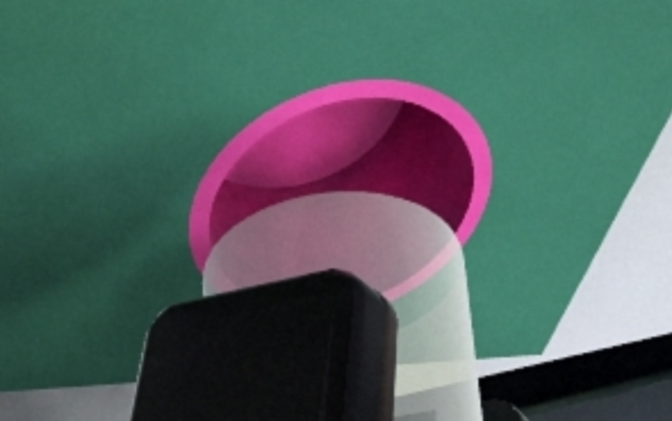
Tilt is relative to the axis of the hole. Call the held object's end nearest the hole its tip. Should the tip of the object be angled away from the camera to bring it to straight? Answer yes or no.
yes
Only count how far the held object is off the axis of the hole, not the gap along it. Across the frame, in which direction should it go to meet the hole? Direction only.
right
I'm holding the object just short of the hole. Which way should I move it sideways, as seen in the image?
Right.
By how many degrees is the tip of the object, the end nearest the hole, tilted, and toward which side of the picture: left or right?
12° to the right
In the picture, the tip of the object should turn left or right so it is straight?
left
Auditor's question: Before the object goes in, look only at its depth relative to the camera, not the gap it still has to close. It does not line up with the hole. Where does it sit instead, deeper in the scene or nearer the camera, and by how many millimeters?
Deeper in the scene, 2.5 mm
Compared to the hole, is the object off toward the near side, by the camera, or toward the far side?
Toward the far side, 2.5 mm.
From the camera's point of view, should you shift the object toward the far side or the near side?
The near side
